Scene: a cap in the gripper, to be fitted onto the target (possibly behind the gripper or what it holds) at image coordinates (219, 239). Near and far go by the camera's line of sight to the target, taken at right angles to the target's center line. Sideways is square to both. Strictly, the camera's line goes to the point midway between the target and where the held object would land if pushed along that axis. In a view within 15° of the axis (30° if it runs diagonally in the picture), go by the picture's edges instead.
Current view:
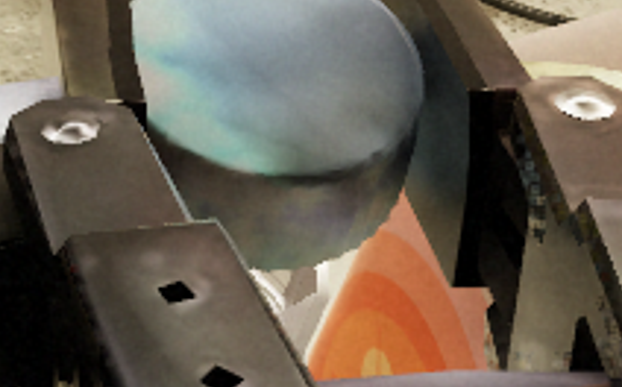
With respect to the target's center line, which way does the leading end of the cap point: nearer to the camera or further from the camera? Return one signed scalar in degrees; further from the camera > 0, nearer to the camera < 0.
13
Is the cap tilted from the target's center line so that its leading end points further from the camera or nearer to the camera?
Further
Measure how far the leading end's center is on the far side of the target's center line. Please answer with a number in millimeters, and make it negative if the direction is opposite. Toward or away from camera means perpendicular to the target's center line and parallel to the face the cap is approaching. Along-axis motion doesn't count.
0
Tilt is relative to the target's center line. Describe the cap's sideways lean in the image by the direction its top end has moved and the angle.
Left, 8°
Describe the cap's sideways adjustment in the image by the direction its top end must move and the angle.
Right, 8°
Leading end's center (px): [251, 148]
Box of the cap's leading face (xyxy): [101, 39, 403, 274]
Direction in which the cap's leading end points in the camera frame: [-0.01, 0.74, 0.67]
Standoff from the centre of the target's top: 13 mm
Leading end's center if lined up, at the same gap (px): [253, 151]
